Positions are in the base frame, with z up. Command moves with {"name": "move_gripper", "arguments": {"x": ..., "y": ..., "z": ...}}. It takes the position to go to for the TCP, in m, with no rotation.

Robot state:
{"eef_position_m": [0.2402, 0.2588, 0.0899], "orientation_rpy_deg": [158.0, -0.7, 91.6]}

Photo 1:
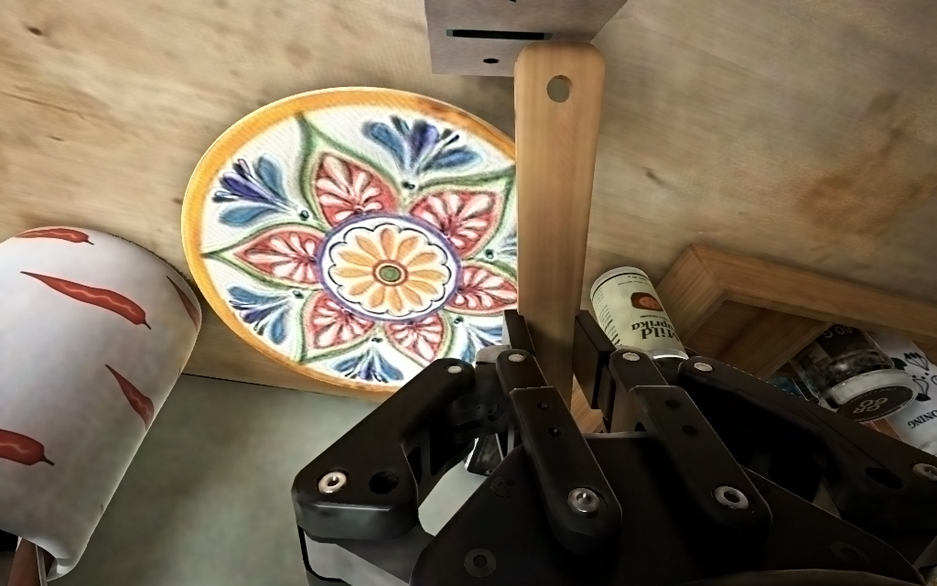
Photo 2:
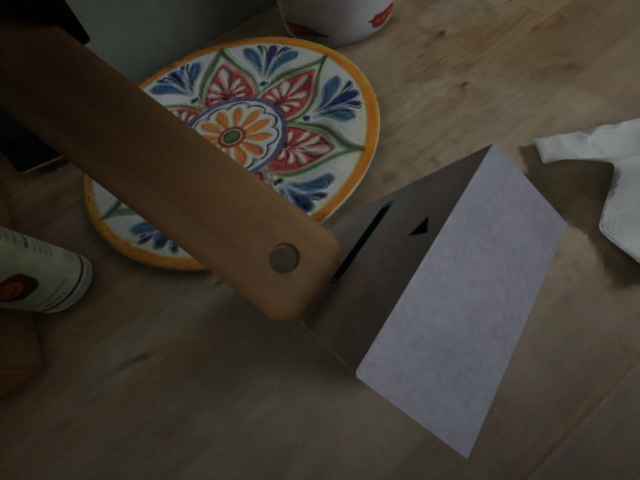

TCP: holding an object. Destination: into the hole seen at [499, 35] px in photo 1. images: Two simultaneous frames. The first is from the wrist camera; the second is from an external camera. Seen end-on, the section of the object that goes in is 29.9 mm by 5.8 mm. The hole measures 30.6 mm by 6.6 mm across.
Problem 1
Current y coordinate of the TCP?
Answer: 0.2588 m
